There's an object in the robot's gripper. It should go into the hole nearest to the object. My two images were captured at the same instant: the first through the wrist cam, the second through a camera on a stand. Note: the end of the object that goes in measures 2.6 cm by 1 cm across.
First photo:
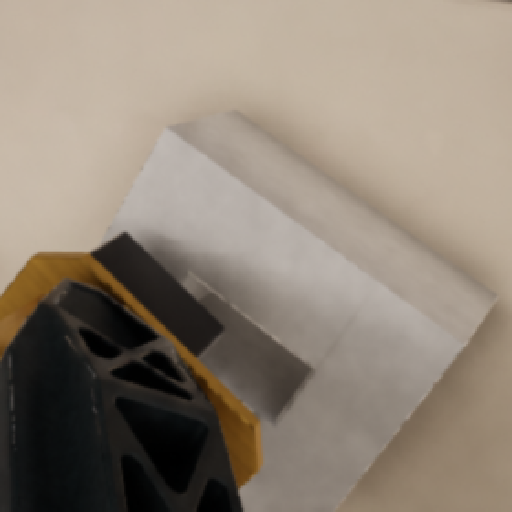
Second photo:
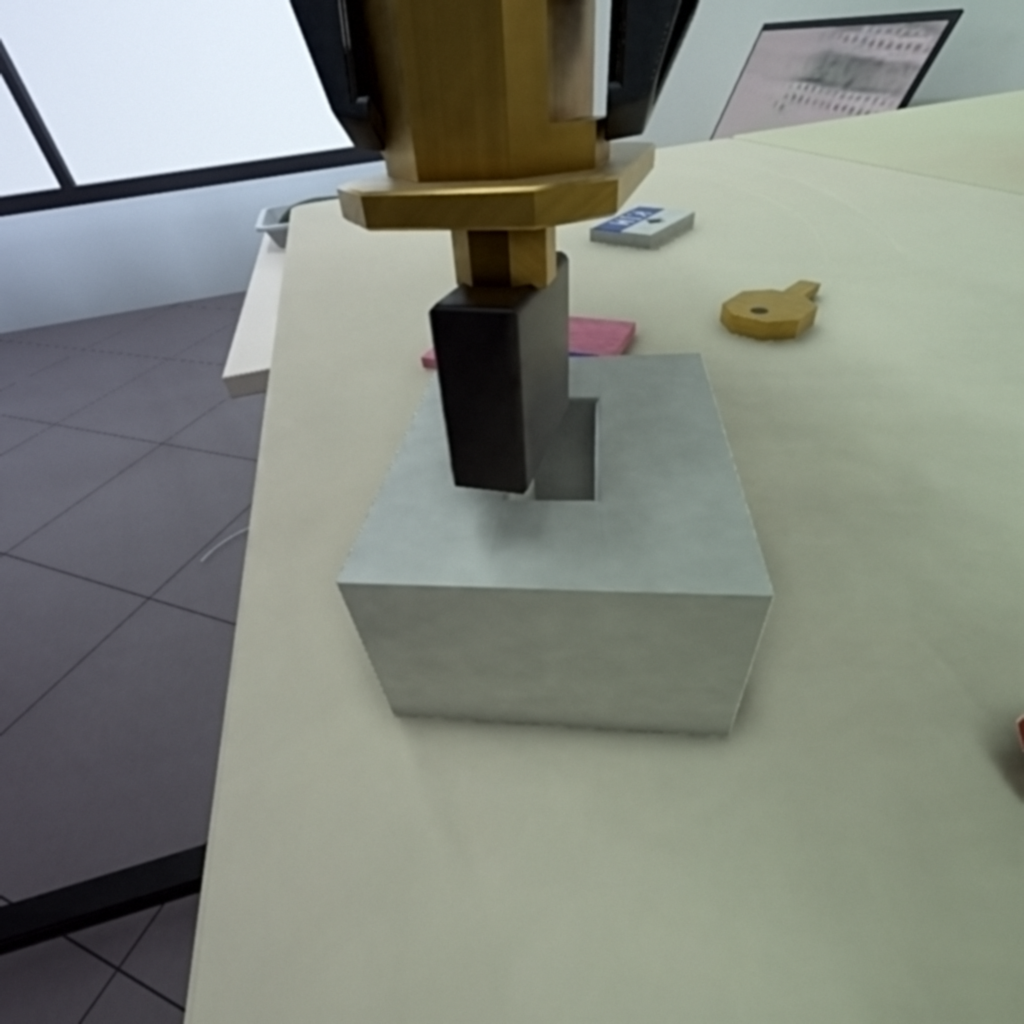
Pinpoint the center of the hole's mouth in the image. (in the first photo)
(230, 347)

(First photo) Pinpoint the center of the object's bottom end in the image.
(160, 295)

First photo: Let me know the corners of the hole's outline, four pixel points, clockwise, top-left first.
(186, 271), (314, 369), (275, 424), (152, 327)

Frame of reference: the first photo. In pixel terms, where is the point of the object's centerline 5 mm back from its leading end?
(150, 304)

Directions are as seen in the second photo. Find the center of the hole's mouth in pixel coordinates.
(557, 442)

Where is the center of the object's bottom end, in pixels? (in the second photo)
(516, 444)

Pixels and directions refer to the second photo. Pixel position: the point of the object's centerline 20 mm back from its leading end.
(507, 300)

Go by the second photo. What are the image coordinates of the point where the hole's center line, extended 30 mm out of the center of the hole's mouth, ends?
(549, 258)

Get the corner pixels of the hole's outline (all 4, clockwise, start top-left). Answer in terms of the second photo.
(524, 399), (598, 397), (598, 498), (505, 498)

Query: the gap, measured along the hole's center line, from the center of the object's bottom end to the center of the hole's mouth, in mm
9.4 mm

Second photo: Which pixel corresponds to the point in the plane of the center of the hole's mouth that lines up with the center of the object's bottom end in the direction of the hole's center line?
(521, 496)

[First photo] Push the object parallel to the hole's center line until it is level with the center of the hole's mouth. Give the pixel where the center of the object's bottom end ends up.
(182, 283)

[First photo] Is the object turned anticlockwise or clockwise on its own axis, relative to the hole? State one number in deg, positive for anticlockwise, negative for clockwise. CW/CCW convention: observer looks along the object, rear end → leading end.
-10

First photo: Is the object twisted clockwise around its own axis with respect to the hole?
Yes

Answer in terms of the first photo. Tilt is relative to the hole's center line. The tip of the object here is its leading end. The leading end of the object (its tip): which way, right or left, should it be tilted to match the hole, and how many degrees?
Right, 3°

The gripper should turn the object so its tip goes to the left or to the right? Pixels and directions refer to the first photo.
So the tip goes to the right.

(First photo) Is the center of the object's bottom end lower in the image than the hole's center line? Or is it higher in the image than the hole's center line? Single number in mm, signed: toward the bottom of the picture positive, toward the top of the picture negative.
-11.3

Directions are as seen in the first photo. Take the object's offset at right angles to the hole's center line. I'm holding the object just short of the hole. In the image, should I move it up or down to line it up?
down

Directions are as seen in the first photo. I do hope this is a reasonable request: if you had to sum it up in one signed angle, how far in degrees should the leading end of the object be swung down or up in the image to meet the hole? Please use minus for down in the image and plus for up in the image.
-3°

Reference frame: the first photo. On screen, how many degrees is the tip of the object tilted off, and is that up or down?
3°, up

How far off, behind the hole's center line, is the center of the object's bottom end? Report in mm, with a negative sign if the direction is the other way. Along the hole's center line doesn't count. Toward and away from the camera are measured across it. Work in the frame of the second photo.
-13.8
